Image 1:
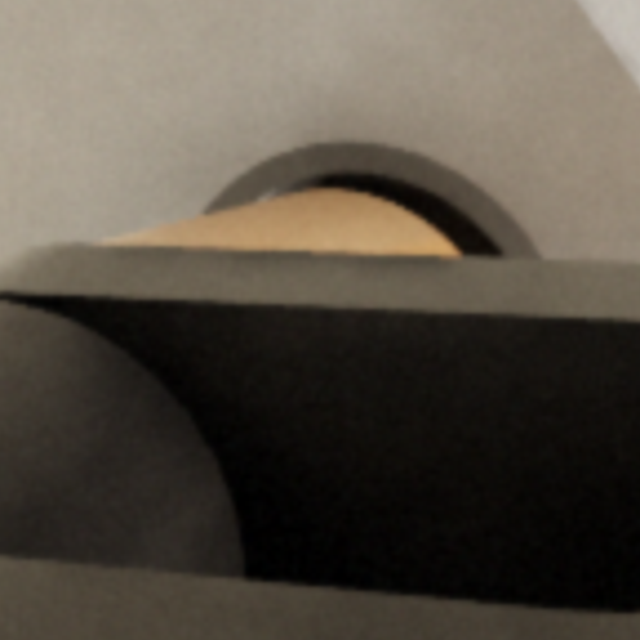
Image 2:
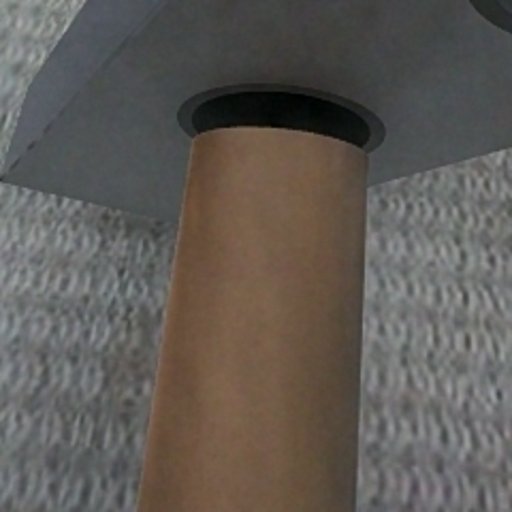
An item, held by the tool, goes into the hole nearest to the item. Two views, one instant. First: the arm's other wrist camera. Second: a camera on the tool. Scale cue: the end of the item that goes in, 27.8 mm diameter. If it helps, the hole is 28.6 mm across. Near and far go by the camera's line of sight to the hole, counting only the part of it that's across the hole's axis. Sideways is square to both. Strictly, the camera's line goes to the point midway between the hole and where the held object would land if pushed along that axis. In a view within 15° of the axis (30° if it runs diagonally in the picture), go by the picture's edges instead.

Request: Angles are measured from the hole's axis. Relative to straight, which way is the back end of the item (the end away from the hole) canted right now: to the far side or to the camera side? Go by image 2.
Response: Far side
